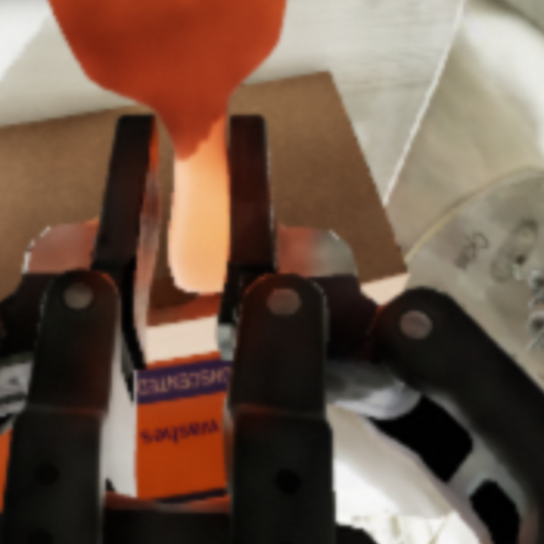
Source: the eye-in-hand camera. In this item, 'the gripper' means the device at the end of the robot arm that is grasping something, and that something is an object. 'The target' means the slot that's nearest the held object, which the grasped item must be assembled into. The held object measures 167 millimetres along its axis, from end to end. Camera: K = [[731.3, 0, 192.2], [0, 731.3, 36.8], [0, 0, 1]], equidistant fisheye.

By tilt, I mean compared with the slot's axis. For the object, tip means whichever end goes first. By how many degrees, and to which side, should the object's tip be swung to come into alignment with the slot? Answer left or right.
2 degrees, left
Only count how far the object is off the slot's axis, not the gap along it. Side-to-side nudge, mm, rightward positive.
-16.4 mm
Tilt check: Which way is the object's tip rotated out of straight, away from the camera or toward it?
The tip is rotated 9° away from the camera.
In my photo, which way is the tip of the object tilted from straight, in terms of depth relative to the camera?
Away from the camera
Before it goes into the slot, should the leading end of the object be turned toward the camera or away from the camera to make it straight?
toward
